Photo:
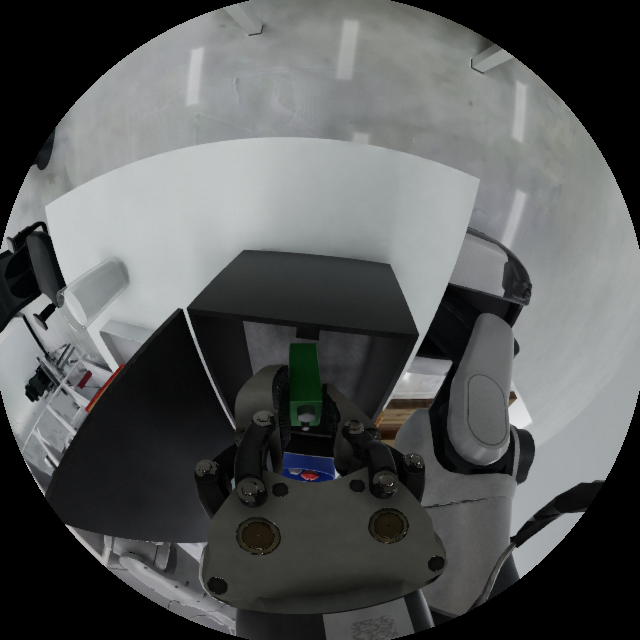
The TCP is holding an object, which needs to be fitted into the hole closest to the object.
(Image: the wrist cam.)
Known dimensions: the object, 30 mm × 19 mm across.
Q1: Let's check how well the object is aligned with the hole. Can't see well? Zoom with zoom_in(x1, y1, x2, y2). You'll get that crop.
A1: zoom_in(200, 240, 410, 450)
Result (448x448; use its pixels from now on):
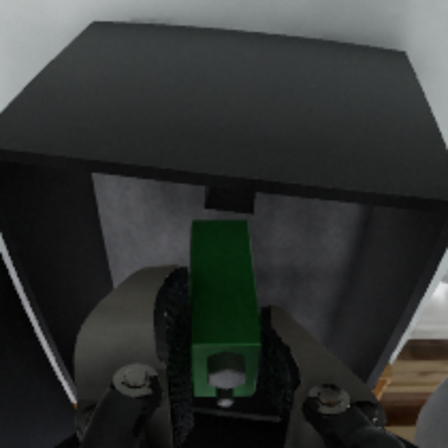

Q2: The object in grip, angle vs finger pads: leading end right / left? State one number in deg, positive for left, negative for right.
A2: 0

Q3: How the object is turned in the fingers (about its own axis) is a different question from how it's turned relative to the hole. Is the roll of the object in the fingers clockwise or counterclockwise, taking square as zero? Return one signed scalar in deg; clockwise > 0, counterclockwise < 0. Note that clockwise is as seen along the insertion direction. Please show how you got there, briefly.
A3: Across its leading end, its midline runs from (191, 249) to (245, 249)
Square in the fingers, that would run from (191, 249) to (245, 249)
So it's rolled about 0°
So: 0

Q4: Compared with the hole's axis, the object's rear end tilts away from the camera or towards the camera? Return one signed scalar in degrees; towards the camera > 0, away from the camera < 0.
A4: 3

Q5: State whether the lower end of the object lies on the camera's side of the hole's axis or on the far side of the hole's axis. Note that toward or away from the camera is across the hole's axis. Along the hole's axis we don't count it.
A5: Far side

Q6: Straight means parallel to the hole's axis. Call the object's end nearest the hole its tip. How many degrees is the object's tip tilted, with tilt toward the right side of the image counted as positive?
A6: -10°

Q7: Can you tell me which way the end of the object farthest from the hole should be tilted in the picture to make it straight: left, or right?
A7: Left

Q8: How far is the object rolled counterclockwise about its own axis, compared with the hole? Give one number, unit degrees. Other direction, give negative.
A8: 0

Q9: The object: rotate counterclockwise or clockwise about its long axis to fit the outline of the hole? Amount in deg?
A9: 0°

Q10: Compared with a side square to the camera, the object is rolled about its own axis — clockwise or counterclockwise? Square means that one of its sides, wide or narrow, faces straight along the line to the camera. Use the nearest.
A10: Clockwise

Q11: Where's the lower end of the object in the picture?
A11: (218, 249)

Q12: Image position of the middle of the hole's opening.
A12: (230, 182)

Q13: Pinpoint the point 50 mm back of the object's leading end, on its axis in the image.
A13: (225, 374)

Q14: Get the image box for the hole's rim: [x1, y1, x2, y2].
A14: [204, 146, 259, 214]

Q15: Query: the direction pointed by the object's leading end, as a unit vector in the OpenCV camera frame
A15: [-0.09, -0.58, 0.81]

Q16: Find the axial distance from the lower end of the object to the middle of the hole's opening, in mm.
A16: 35.8 mm

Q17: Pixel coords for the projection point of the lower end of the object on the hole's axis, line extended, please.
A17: (217, 246)

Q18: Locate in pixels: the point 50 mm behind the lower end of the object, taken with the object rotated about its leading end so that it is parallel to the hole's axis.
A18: (193, 375)

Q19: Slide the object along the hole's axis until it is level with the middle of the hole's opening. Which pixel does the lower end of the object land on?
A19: (231, 185)

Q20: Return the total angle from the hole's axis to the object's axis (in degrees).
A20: 10°
